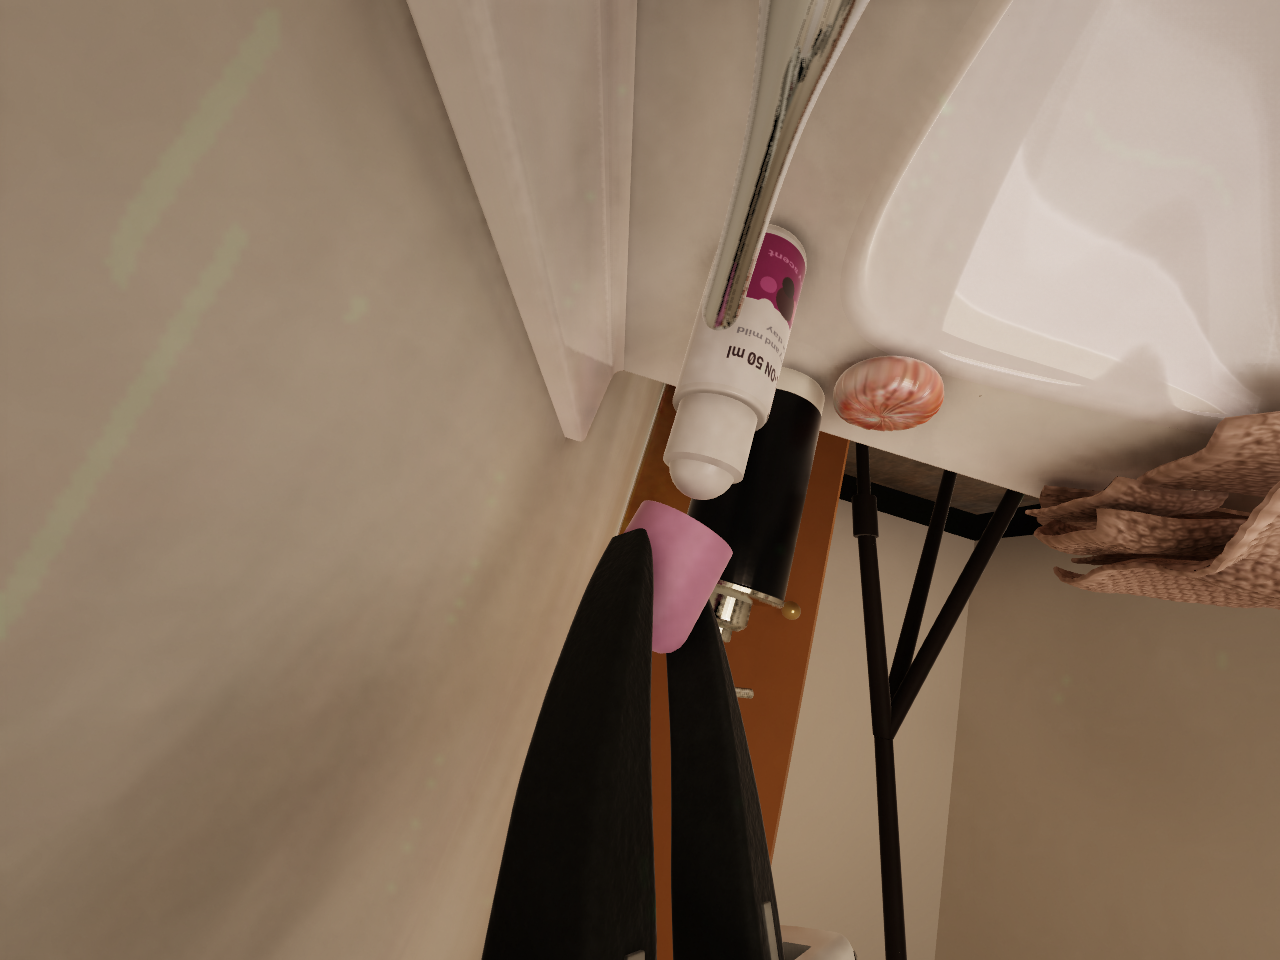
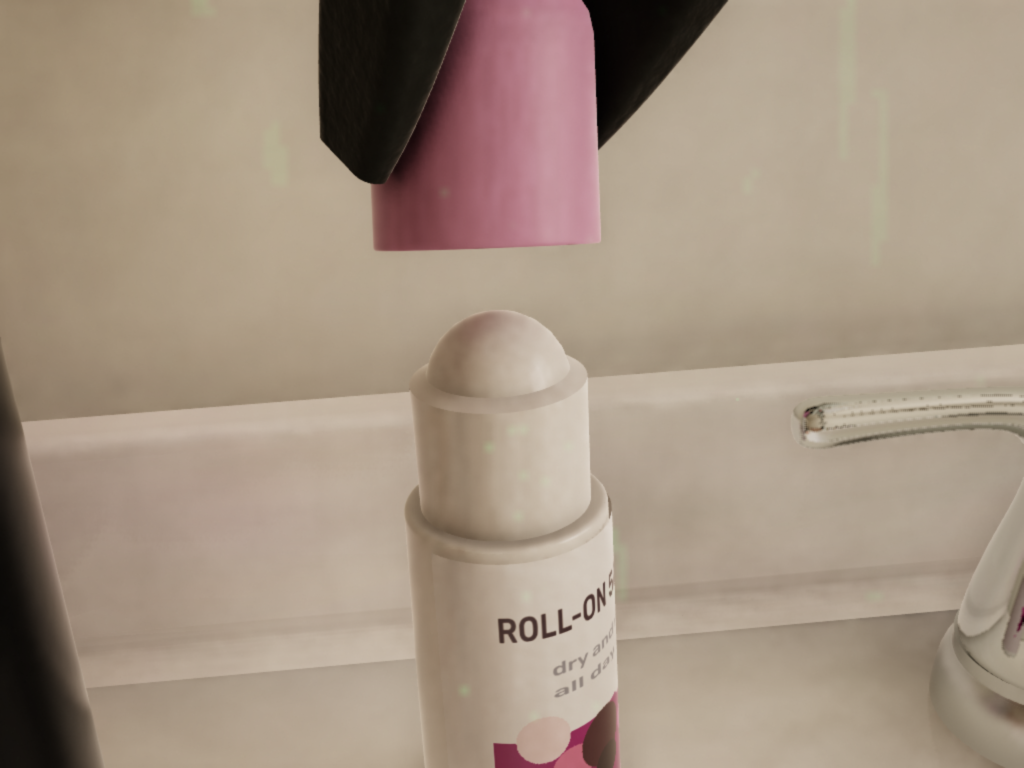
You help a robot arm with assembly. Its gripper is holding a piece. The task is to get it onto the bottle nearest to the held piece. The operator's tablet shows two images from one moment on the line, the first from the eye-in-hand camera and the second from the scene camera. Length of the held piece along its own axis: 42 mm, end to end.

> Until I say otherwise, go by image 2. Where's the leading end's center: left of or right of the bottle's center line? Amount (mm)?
0.4 mm left

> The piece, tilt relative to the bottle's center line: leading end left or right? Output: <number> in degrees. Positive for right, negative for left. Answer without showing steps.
-1

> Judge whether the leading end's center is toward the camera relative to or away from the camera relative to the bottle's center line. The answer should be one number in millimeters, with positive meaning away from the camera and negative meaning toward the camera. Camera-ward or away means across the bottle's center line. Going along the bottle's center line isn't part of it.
-0.3

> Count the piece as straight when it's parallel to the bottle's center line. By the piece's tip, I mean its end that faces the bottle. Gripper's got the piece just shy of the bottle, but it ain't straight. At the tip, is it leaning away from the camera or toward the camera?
Toward

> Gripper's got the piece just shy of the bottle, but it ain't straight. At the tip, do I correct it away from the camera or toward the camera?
Away
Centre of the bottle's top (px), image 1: [694, 497]
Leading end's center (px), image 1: [686, 528]
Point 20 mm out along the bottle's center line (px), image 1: [679, 550]
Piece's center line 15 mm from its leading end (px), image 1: [665, 564]
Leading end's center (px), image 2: [487, 246]
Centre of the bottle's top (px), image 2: [494, 314]
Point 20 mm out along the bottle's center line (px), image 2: [486, 195]
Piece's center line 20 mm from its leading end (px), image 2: [482, 120]
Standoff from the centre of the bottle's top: 11.7 mm
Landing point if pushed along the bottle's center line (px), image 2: [491, 315]
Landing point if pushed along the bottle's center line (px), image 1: [694, 497]

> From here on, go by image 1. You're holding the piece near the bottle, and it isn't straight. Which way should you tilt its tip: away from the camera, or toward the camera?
toward
